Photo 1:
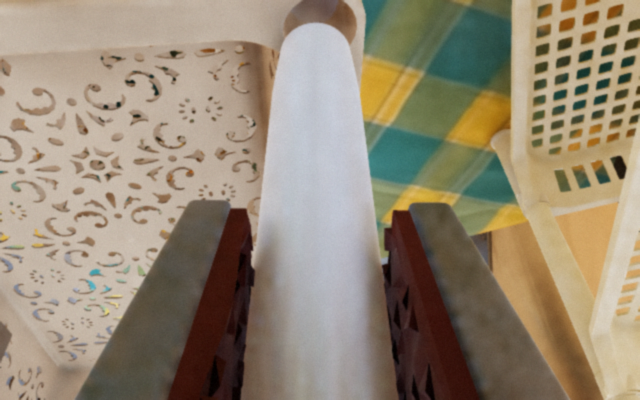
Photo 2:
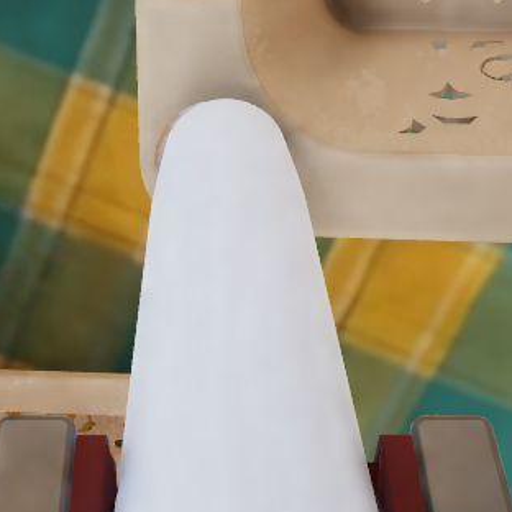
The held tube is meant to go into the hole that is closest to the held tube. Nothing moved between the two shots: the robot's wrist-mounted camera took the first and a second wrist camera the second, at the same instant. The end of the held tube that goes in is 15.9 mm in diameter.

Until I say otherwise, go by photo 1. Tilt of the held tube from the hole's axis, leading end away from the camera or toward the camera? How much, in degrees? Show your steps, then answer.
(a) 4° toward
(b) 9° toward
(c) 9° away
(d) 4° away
Leading end at [315, 55]
50 mm back along its center line: [316, 214]
If it were straight, that would be at [351, 241]
The difference has a component of 29.5 px toward the camera
At about 3.89 px/mm, that's 29.5 / 3.89 = 7.6 mm
Its rear end leans asin(7.6 / 50) = 9° that way, so its leading end points away from the camera
Answer: c

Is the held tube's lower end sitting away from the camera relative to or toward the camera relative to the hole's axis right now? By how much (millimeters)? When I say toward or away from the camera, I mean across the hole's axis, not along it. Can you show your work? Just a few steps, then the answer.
Photo 1: leading end at [315, 55], hole at [320, 29]
Photo 2: leading end at [225, 157], hole at [216, 163]
Let g be the gap along the axis, d the offset away from photo 1's camera, and s the offset to the right in photo 1
s ≈ -2.1 mm
In photo 1 it looks 5.0 mm out along the axis: 0.55 g + 0.83 d + 0.01 s = 5.0
In photo 2 it looks -1.1 mm out along the axis: 0.25 g - 0.82 d + 0.52 s = -1.1
Solving: g = 6.2 mm, d = 1.9 mm
Answer: away, 1.9 mm

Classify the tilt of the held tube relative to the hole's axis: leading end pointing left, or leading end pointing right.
right
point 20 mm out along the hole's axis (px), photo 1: [332, 86]
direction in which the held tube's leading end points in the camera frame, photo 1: [-0.01, -0.67, 0.74]
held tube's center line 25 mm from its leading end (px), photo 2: [230, 243]
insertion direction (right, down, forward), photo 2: [0.11, -0.34, 0.93]
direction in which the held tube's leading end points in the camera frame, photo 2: [0.00, -0.46, 0.89]
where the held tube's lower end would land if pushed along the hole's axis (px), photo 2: [229, 146]
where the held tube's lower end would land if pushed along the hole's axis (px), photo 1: [312, 38]

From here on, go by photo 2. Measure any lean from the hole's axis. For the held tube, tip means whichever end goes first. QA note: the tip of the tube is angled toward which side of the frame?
Left

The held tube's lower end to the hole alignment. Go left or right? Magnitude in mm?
left, 1.7 mm

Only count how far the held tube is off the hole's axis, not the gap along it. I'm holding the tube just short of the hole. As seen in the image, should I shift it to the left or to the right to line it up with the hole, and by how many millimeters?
To the left, 1.7 mm
